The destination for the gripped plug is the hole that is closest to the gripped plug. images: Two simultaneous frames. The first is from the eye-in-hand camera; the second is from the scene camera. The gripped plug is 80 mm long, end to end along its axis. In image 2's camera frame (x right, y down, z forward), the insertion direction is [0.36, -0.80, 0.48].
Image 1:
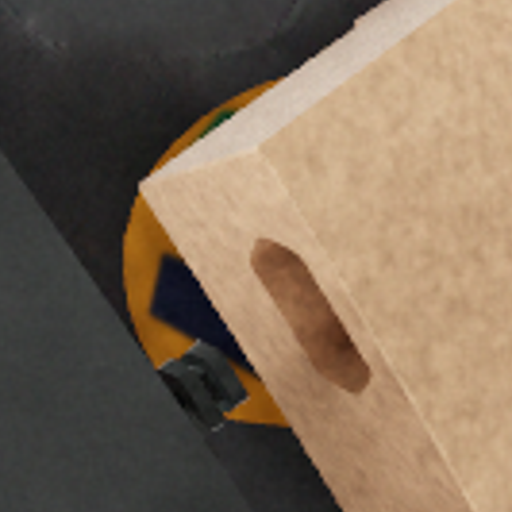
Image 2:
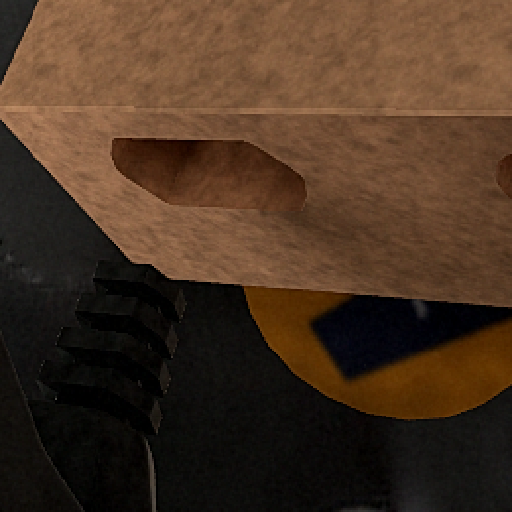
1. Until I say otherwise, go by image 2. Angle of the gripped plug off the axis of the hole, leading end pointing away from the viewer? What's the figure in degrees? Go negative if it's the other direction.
1
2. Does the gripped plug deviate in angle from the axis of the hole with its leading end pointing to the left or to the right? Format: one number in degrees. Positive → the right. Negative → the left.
0
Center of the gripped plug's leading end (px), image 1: (219, 372)
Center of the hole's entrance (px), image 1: (309, 317)
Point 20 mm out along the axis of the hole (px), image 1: (200, 405)
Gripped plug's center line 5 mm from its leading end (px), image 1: (191, 395)
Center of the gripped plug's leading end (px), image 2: (142, 282)
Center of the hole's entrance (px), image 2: (206, 174)
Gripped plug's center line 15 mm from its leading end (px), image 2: (98, 401)
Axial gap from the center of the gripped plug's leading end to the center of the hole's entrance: 15.8 mm
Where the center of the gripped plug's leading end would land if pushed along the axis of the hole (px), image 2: (185, 167)
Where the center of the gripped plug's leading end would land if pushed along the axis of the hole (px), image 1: (306, 303)
